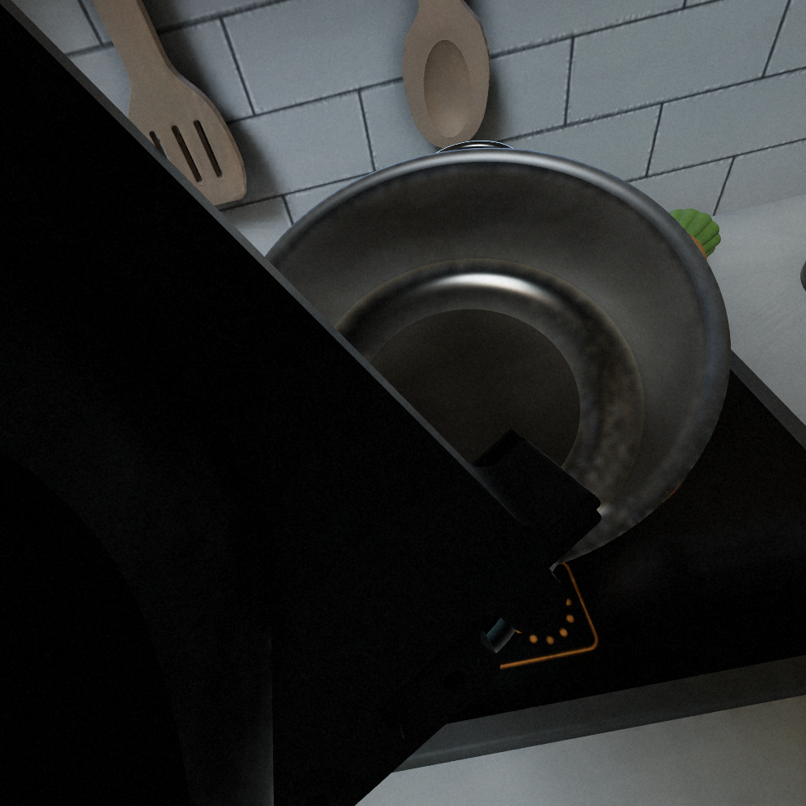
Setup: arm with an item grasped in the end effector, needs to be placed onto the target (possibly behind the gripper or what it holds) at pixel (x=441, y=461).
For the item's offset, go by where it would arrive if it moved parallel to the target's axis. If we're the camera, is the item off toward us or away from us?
toward us
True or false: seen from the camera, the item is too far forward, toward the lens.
True
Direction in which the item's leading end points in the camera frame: [0.21, 0.43, 0.88]
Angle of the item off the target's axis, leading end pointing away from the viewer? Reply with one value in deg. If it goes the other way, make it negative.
16
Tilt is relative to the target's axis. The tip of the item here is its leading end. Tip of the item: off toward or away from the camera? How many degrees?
Away, 16°
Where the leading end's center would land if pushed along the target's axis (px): [469, 468]
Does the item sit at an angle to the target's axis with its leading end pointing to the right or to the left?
Right
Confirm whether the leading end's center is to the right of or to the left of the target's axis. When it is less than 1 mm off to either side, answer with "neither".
Right
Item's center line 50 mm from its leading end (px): [449, 322]
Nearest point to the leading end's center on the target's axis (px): [429, 395]
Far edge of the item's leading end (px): [443, 293]
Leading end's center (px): [462, 401]
